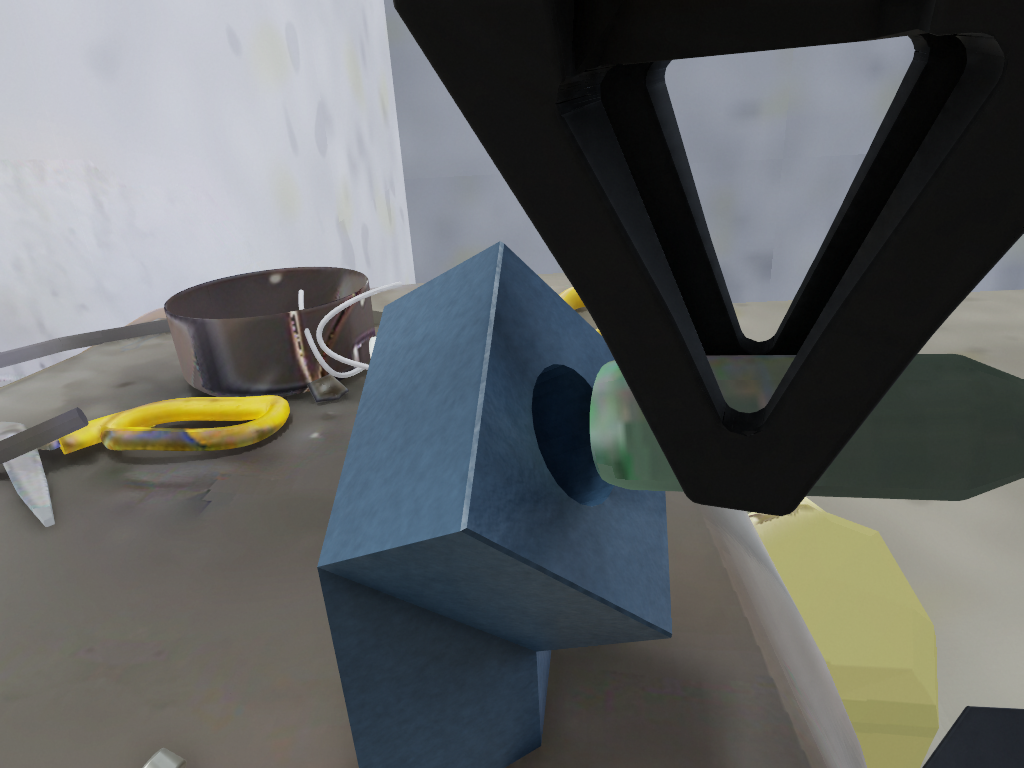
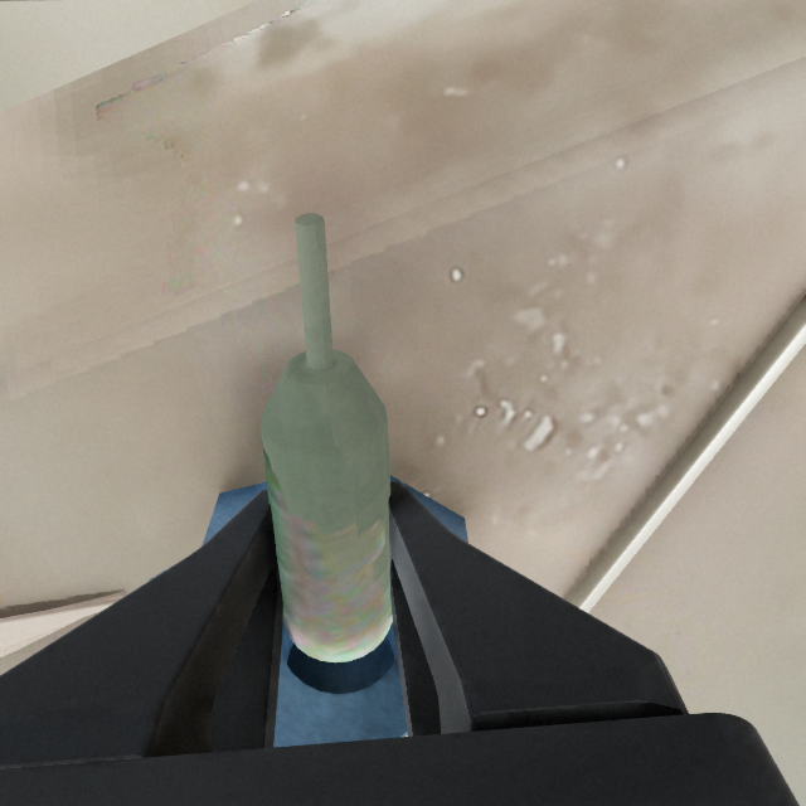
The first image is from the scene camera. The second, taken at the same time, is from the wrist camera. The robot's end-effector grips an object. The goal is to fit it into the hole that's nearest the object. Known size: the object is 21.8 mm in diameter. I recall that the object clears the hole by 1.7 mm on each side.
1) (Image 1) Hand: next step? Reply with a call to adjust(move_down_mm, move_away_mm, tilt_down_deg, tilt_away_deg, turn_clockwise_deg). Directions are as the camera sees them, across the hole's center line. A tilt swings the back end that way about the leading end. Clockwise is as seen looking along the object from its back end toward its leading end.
adjust(0.2, -0.2, -18, -10, 0)
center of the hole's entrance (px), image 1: x=577, y=433
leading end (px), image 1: x=607, y=422
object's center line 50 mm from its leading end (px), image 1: x=962, y=427
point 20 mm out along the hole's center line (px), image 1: x=682, y=399
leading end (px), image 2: x=339, y=620
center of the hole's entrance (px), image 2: x=341, y=629
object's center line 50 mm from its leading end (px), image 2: x=324, y=414
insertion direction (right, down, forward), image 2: [-0.07, 0.56, 0.82]
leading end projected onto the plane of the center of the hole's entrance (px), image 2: x=339, y=629
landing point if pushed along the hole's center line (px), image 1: x=577, y=431
